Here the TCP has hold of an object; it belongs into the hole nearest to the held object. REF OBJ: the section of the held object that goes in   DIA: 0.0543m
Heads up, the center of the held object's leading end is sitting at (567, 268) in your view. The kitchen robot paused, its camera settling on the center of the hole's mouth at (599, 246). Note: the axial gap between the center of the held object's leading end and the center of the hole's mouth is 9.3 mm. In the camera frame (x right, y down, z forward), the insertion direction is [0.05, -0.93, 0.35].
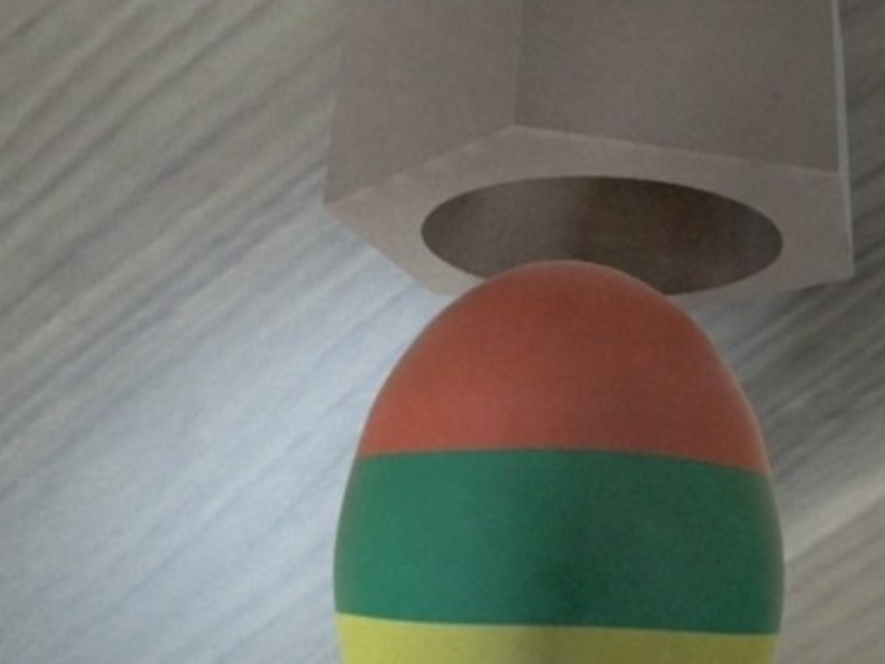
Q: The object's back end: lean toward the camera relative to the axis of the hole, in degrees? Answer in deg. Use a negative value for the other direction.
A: -1
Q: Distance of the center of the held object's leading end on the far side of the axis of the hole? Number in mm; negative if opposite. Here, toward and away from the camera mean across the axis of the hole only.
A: -17
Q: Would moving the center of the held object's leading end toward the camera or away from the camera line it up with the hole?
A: away
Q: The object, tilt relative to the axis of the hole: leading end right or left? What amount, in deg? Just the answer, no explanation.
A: left, 1°
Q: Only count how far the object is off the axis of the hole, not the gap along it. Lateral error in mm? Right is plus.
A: -5 mm
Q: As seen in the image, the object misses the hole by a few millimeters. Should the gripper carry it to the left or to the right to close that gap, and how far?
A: To the right, 5 mm
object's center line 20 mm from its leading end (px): (563, 409)
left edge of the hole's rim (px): (422, 238)
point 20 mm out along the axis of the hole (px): (595, 370)
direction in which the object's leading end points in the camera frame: [0.04, -0.94, 0.34]
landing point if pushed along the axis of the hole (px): (570, 206)
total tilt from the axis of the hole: 1°
